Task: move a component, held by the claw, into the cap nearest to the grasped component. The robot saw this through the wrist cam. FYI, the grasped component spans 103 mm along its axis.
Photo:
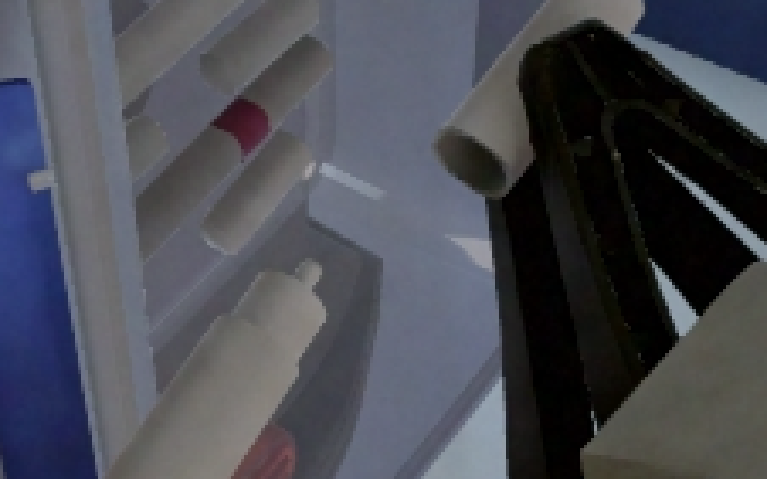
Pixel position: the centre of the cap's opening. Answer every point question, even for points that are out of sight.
x=471, y=163
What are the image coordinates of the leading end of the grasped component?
x=315, y=263
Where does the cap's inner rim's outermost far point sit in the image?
x=459, y=177
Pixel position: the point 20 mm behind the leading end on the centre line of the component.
x=236, y=376
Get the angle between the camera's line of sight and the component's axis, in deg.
61.7
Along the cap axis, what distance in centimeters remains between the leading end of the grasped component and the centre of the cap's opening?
2.82 cm
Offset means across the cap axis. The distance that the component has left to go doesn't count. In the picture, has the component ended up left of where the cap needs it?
Yes
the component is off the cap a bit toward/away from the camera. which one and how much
toward, 2.4 mm
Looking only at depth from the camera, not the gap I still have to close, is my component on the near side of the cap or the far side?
It's on the near side.
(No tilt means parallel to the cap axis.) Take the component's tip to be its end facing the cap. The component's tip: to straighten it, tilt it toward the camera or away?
Toward, by 4.6°.
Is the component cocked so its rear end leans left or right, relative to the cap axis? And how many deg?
4.3° right
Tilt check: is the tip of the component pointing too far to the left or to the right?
left
